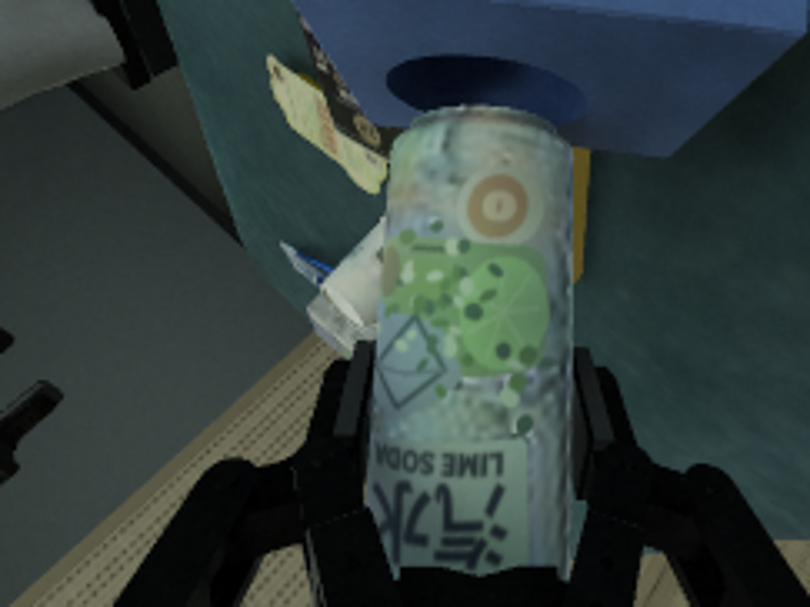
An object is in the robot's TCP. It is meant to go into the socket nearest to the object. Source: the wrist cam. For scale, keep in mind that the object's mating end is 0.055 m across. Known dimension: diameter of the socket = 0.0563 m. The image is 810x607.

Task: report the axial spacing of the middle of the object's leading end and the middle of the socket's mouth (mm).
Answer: 4 mm
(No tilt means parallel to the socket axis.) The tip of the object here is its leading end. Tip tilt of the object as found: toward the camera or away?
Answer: As found, the tip is tilted 2° away from the camera.
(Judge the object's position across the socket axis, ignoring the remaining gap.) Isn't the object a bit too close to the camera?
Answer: No
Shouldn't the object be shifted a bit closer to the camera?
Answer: Yes
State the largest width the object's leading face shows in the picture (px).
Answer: 146 px
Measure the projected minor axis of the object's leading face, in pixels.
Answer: 48 px
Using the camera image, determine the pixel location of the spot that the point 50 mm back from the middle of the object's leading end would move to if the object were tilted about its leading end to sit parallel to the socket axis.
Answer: (464, 293)
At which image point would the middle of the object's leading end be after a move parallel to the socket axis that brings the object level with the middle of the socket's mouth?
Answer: (485, 116)
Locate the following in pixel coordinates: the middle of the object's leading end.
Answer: (484, 129)
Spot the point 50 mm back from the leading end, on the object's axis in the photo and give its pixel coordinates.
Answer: (477, 294)
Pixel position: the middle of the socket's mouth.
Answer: (486, 97)
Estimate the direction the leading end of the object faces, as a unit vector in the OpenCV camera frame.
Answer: [0.03, -0.98, 0.21]
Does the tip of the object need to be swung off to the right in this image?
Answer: Yes.
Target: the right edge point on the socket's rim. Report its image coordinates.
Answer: (586, 110)
